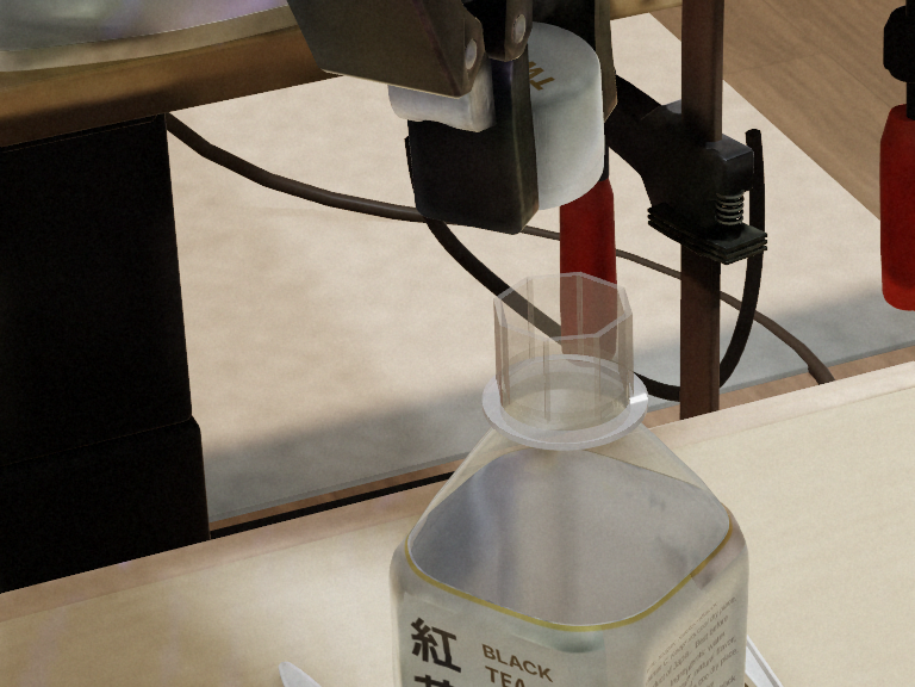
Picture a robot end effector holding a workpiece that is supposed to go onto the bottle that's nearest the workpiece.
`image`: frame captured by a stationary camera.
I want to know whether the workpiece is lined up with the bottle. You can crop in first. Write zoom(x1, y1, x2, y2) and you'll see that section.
zoom(330, 120, 690, 480)
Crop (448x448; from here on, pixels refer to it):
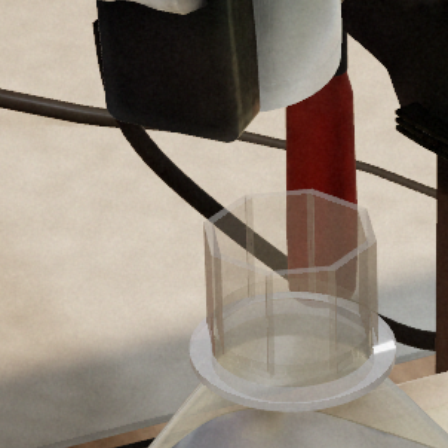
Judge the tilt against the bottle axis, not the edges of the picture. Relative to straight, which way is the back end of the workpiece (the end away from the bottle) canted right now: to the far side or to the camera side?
Camera side
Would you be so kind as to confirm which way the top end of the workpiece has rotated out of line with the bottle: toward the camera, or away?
Toward
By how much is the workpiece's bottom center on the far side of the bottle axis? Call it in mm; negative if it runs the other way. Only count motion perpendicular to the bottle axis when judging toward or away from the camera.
5.3
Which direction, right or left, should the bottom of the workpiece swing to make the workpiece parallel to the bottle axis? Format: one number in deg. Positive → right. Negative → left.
2
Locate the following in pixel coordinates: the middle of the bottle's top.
(289, 231)
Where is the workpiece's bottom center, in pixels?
(235, 50)
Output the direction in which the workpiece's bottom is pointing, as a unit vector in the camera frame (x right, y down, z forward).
[0.01, 0.79, 0.61]
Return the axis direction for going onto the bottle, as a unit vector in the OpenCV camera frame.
[0.04, 0.86, 0.51]
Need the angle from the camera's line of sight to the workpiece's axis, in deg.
56 deg
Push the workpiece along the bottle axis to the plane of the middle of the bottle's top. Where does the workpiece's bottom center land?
(240, 215)
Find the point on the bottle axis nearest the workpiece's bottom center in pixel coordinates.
(285, 66)
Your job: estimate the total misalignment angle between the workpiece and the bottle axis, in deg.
7 deg
